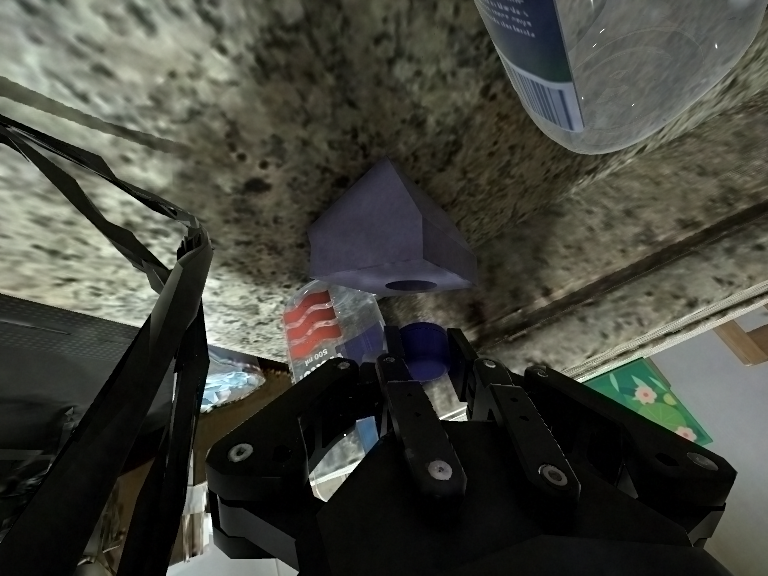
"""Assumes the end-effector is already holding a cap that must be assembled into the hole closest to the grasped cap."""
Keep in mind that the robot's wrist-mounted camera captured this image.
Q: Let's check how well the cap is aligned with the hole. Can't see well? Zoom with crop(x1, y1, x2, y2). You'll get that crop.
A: crop(360, 270, 520, 430)
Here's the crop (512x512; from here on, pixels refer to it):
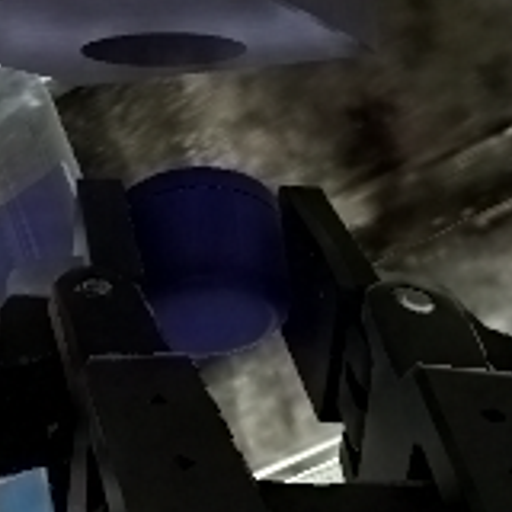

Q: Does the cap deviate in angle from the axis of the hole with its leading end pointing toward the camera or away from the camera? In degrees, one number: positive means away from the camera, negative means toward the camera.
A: 32

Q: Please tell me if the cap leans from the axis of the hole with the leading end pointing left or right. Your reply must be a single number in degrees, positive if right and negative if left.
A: -3

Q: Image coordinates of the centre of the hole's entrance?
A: [163, 51]

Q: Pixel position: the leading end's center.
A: [194, 215]

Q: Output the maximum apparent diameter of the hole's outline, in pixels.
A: 167

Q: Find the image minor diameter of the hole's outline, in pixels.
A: 34

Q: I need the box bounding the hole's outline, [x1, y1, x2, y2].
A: [80, 32, 247, 66]

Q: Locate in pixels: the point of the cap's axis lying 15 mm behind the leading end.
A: [201, 291]

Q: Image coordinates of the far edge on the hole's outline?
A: [164, 66]

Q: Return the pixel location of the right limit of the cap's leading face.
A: [278, 212]

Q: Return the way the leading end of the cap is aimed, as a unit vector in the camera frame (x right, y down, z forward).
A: [0.01, -0.72, 0.69]

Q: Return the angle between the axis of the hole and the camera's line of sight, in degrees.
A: 78

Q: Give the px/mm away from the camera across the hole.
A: 1.0

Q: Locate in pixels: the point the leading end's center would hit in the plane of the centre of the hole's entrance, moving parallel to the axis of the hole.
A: [191, 40]

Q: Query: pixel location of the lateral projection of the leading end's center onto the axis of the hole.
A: [165, 217]

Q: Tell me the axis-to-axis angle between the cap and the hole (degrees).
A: 32
